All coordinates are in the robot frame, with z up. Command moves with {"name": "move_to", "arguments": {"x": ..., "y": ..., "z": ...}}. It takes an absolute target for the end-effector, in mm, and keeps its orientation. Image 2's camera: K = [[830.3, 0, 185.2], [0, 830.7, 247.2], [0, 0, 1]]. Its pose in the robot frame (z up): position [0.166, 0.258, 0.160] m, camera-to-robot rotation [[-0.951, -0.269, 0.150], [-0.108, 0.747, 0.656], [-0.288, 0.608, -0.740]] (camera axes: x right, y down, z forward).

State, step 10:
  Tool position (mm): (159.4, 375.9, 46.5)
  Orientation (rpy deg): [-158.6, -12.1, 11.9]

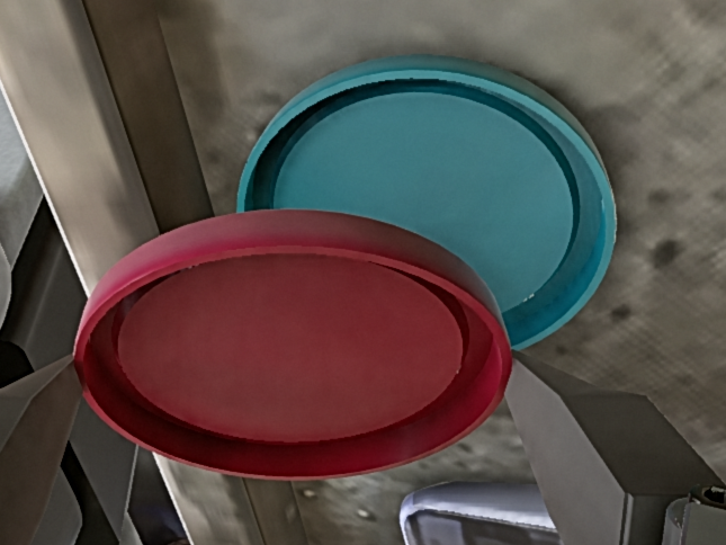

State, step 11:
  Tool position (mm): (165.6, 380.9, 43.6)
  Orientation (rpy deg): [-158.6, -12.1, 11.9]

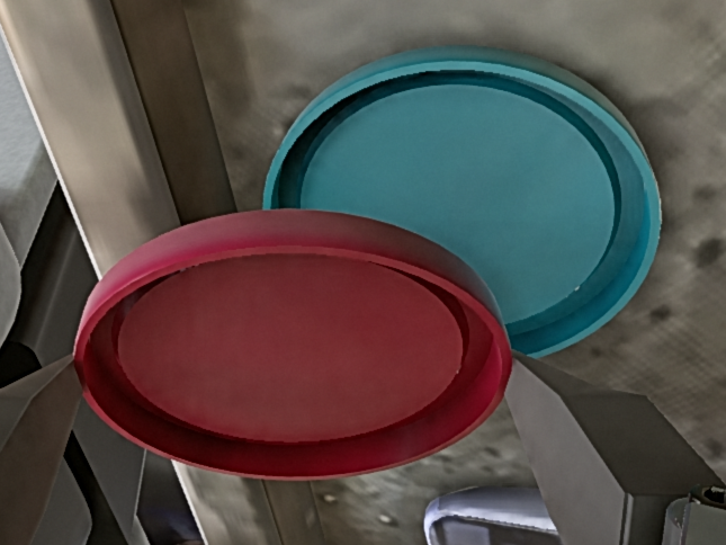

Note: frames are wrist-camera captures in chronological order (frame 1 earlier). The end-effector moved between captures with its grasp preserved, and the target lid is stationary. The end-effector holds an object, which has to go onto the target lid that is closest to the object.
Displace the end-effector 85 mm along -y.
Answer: {"name": "move_to", "arguments": {"x": 165.6, "y": 295.9, "z": 43.6}}
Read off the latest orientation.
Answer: [-158.6, -12.1, 11.9]
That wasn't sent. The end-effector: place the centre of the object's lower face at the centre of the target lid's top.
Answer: {"name": "move_to", "arguments": {"x": 139.1, "y": 370.8, "z": 7.6}}
